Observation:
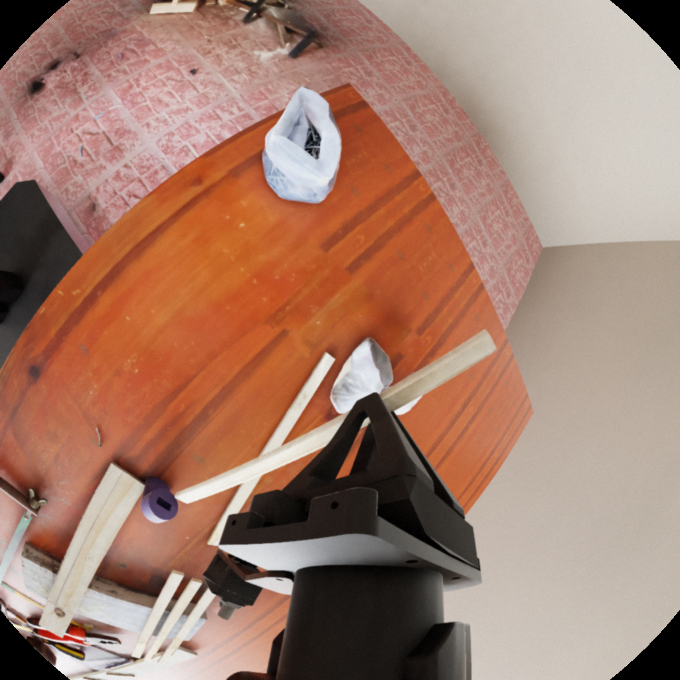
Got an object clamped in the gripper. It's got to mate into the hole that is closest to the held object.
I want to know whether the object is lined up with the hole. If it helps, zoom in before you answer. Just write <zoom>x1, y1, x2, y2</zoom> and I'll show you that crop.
<zoom>120, 460, 220, 560</zoom>
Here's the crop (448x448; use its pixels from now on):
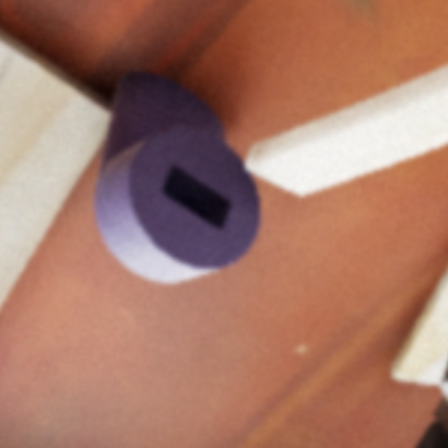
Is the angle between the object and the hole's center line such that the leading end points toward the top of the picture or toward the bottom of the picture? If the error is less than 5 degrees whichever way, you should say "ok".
ok
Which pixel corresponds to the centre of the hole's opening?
(196, 197)
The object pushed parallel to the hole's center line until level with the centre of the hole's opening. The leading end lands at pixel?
(256, 179)
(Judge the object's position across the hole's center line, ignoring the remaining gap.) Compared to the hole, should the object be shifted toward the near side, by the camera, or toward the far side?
Toward the near side, 17 mm.
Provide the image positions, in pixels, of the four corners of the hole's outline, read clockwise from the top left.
(172, 163), (232, 202), (221, 230), (160, 191)
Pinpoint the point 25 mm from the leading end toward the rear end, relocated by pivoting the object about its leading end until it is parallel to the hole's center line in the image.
(324, 149)
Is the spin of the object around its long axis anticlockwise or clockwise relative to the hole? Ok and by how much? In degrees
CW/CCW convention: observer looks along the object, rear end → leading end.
7 degrees anticlockwise
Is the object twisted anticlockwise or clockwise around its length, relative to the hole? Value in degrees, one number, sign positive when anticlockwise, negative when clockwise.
7
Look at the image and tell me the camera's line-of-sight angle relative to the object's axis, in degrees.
30
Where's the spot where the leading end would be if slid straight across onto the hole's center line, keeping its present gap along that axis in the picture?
(214, 189)
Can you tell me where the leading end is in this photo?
(274, 171)
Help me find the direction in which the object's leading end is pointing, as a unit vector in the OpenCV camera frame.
[-0.79, 0.52, 0.31]
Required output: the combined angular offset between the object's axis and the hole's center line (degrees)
1
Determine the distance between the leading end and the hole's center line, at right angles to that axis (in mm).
17
